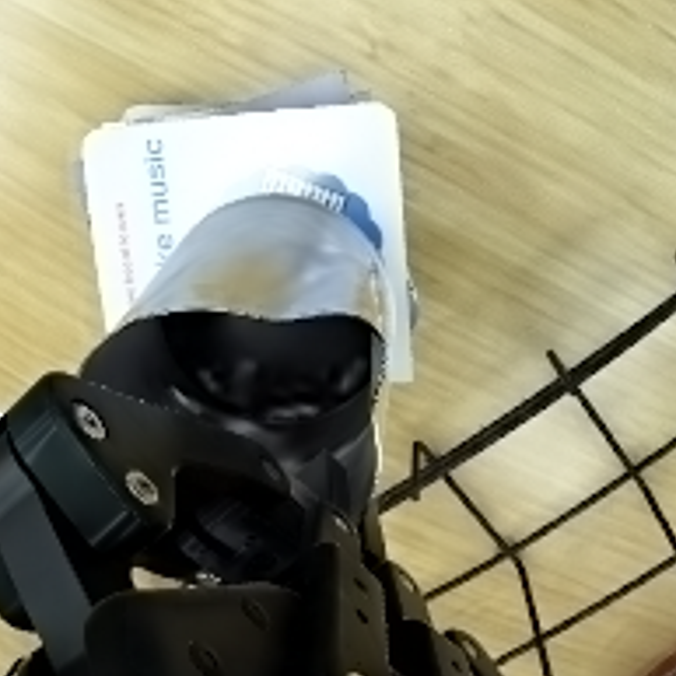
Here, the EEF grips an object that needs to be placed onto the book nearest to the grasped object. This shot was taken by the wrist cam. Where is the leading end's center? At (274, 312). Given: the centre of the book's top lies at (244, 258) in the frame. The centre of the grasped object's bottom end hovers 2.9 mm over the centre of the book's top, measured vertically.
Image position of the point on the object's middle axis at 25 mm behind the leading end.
(261, 341)
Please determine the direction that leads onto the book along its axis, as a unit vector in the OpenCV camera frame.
[0.08, -0.14, 0.99]
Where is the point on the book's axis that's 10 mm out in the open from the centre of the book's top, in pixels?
(237, 266)
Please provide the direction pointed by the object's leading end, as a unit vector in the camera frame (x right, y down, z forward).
[0.07, -0.17, 0.98]
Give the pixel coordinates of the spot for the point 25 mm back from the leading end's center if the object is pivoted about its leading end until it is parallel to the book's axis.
(261, 339)
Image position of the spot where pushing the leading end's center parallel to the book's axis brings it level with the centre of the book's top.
(275, 309)
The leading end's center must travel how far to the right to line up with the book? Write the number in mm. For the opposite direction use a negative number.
-9.7
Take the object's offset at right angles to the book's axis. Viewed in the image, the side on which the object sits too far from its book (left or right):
Right
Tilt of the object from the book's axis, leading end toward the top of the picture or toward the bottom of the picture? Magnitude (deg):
1° up
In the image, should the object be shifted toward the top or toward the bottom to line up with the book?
Toward the top
